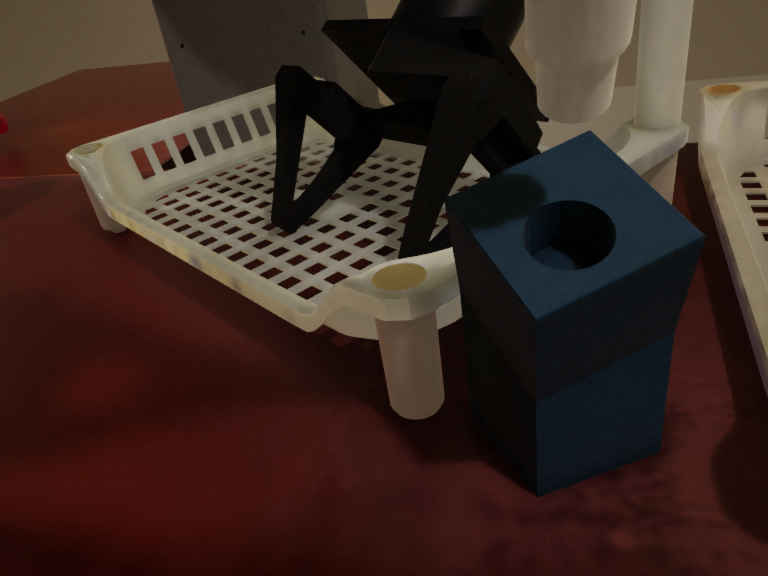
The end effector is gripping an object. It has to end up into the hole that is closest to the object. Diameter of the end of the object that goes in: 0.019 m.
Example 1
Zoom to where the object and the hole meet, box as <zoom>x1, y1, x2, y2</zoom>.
<zoom>340, 0, 760, 420</zoom>
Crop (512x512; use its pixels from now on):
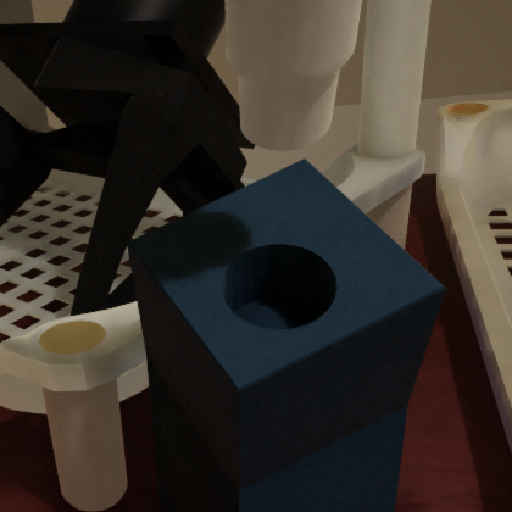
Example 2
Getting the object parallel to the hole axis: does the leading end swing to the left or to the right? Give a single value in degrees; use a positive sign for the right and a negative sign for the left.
+0.2
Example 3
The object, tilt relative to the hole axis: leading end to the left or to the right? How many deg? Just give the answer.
0.2° left
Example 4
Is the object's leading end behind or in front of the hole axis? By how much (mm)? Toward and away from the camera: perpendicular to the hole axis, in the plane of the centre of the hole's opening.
13.0 mm behind
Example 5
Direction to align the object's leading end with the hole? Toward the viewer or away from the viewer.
Toward
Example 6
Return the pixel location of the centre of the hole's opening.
(278, 285)
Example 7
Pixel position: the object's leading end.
(284, 121)
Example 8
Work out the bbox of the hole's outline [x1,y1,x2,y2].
[221, 243, 337, 329]
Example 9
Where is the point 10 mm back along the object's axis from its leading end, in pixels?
(287, 70)
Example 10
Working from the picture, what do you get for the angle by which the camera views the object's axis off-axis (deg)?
50.4
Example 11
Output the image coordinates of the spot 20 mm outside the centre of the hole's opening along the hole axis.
(282, 208)
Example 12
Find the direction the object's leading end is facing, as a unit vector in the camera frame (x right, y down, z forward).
[0.20, 0.56, 0.80]
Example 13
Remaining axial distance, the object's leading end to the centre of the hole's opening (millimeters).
27.6 mm
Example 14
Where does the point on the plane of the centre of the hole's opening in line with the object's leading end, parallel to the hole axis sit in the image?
(278, 234)
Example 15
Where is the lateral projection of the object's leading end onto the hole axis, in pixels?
(284, 174)
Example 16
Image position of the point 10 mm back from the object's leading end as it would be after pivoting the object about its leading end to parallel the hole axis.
(287, 69)
